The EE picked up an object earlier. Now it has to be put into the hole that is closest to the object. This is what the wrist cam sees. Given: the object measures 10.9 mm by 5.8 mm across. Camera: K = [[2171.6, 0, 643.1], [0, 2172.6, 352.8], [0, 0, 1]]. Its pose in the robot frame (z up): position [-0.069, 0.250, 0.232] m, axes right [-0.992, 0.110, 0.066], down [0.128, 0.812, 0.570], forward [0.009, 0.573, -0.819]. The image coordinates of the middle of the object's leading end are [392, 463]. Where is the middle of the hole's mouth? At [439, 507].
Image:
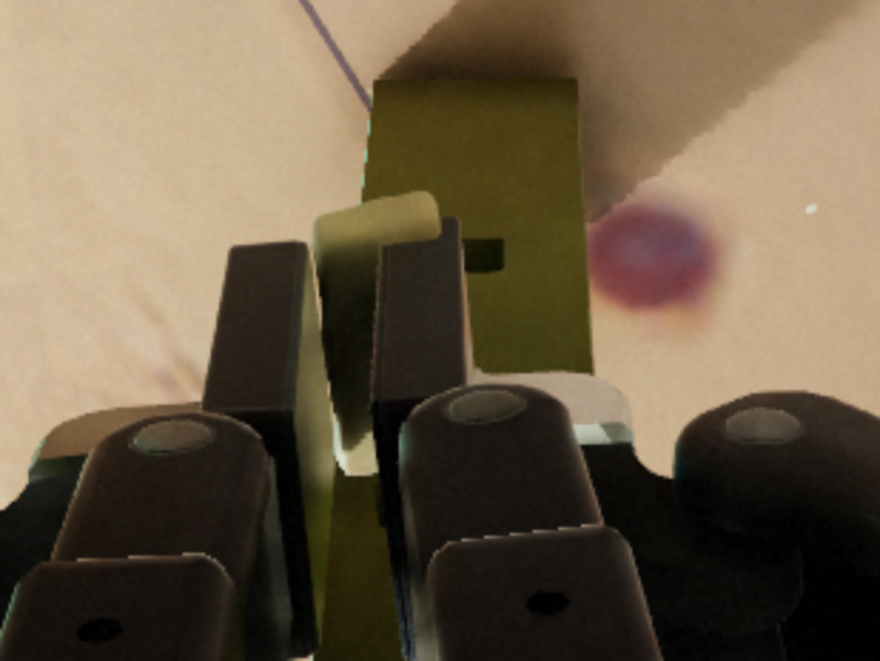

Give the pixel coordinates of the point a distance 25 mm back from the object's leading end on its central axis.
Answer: [375, 231]
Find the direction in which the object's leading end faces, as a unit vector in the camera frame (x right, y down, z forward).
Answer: [-0.01, 0.81, 0.59]
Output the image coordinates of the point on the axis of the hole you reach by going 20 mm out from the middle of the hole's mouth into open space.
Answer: [432, 328]
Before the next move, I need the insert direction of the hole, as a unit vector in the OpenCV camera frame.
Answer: [-0.02, 0.82, 0.57]
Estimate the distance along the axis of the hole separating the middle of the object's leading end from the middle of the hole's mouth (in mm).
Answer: 5.3 mm
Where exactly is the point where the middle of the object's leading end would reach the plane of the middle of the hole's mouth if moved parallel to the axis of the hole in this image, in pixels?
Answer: [394, 508]
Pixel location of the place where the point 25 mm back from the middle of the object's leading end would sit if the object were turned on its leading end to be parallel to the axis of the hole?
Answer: [379, 228]
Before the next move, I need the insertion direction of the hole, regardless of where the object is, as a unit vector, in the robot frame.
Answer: [0.13, 0.99, 0.00]
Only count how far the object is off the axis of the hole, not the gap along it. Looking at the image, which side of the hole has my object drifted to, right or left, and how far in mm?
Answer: Left, 4.1 mm
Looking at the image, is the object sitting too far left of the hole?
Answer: Yes
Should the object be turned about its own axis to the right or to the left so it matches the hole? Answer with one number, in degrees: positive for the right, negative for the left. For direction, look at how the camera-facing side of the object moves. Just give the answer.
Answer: -9
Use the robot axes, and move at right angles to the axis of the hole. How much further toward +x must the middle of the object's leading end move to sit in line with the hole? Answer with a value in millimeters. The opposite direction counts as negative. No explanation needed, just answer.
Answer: -4.1
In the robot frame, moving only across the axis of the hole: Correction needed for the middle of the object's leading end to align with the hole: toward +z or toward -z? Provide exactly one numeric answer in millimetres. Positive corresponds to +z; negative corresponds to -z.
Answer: -0.1
